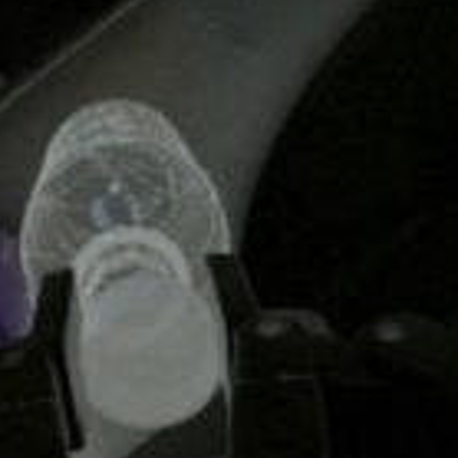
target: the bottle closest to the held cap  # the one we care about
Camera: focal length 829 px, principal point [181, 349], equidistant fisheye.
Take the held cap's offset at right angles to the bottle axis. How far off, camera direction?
3 mm too close to the camera.
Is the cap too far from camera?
No
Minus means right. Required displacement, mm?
3 mm
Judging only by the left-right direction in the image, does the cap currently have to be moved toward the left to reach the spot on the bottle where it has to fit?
Yes
